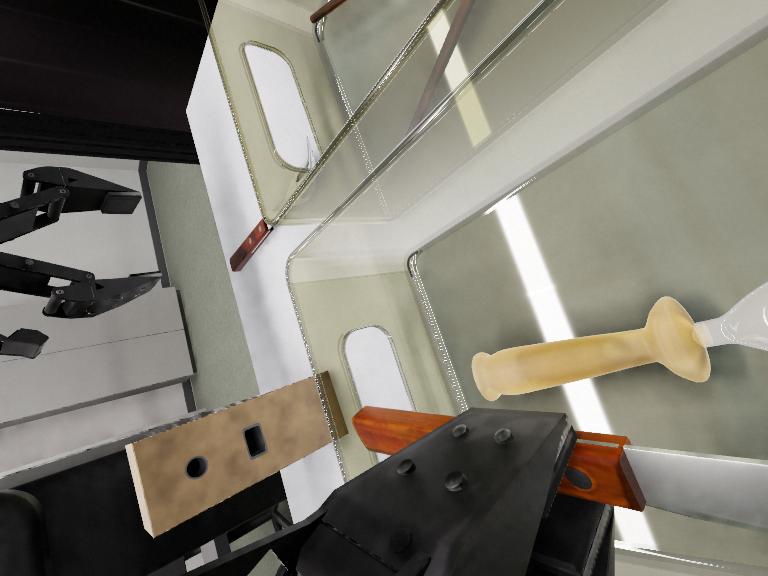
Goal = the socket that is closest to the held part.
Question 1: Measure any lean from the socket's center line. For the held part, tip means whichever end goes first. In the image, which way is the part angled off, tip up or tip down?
Tip up

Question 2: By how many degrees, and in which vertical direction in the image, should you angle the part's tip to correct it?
9° down

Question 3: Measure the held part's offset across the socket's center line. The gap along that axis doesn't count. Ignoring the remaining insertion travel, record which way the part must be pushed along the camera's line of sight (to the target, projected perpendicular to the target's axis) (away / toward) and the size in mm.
Toward, 2 mm

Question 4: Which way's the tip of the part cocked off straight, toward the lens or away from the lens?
Away

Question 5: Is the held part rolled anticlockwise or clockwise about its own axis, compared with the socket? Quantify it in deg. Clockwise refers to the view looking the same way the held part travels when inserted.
anticlockwise, 16 degrees

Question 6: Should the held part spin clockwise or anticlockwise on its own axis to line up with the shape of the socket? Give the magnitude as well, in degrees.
clockwise, 16 degrees
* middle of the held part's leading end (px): [365, 427]
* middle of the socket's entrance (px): [255, 440]
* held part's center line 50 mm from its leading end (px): [457, 443]
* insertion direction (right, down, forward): [-0.60, 0.35, 0.72]
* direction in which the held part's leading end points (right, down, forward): [-0.59, 0.21, 0.78]
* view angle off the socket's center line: 19 degrees
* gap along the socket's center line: 125 mm
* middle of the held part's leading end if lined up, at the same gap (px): [361, 427]
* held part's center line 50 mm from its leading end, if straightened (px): [457, 416]
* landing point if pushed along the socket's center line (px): [258, 440]
